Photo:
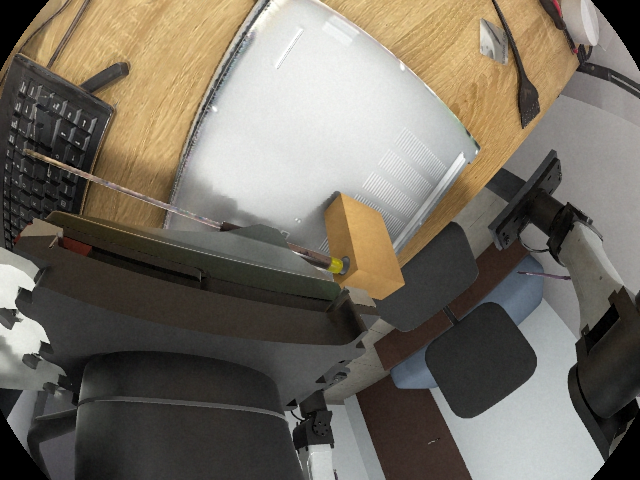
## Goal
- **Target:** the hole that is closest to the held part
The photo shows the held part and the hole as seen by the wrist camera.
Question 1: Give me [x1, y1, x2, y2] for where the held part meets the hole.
[280, 210, 380, 310]
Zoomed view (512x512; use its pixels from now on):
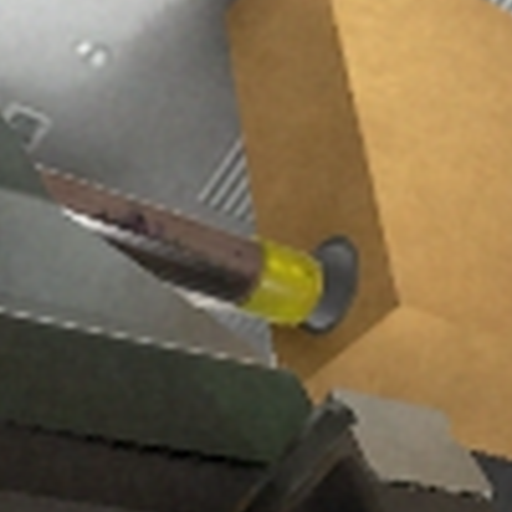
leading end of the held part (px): [305, 292]
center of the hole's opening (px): [327, 285]
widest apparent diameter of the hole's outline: 85 px
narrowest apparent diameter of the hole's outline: 48 px
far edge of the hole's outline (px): [304, 279]
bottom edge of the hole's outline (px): [314, 326]
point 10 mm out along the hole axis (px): [268, 267]
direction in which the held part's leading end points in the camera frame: [0.82, 0.31, 0.47]
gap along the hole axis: 0.9 mm
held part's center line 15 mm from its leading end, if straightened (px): [216, 264]
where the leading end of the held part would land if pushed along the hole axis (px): [310, 294]
